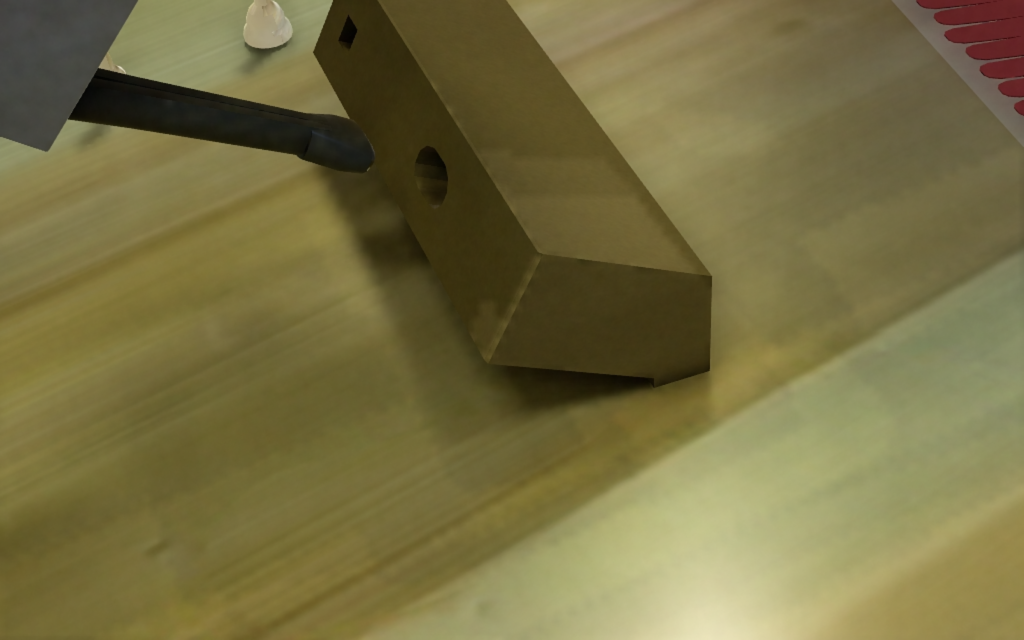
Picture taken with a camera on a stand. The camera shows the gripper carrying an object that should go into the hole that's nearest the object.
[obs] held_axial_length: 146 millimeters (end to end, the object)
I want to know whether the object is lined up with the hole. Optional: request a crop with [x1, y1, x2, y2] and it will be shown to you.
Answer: [140, 0, 550, 410]
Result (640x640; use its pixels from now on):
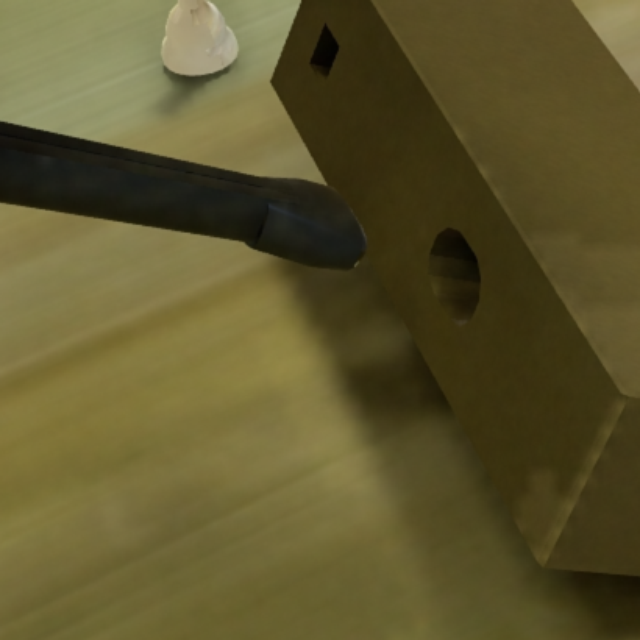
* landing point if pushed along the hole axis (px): (461, 248)
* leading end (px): (351, 230)
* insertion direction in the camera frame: [0.84, 0.09, 0.53]
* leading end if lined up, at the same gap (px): (344, 257)
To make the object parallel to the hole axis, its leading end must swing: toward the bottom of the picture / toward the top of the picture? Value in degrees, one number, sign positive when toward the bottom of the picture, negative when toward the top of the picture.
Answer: -1.0
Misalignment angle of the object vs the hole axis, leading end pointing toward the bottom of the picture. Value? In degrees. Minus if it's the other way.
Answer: 1.0
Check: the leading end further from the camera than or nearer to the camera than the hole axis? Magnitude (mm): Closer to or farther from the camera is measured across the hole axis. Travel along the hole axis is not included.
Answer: nearer, 0.6 mm
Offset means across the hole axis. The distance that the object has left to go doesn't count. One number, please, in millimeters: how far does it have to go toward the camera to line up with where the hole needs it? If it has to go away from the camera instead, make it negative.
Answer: -0.6 mm
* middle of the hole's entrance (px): (454, 274)
